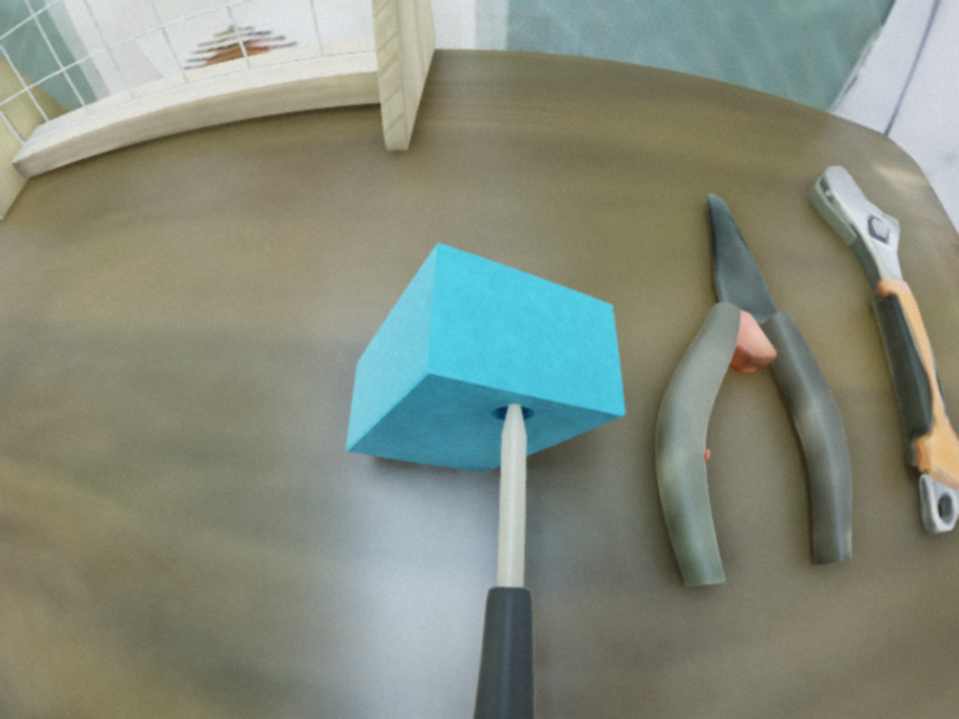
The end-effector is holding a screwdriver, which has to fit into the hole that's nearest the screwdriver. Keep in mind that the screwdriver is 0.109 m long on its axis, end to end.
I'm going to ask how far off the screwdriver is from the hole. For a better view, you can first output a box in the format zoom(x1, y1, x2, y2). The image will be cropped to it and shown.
zoom(410, 360, 620, 570)
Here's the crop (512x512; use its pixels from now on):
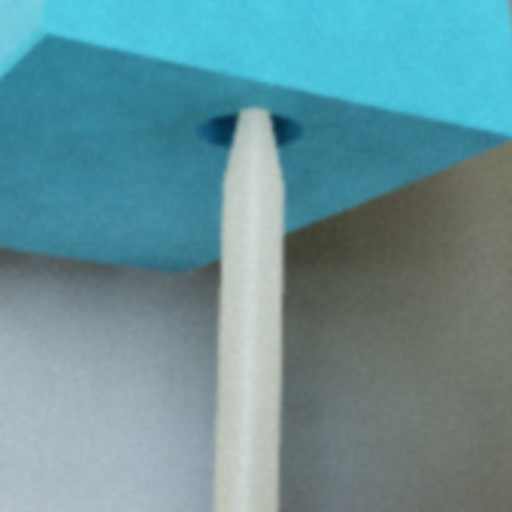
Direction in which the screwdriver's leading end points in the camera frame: [0.04, -0.91, 0.41]

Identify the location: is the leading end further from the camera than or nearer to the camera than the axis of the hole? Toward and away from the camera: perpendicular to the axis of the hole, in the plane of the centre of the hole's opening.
Nearer

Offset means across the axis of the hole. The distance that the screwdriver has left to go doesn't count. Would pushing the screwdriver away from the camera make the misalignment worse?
No

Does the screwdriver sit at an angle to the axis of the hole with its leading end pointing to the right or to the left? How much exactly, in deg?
Right, 1 degree
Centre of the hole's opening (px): [250, 131]
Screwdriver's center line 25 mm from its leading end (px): [247, 430]
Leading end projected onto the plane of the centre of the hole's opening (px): [254, 104]
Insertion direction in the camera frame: [0.02, -0.90, 0.44]
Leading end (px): [254, 112]
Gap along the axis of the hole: 0.7 mm
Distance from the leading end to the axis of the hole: 6.6 mm
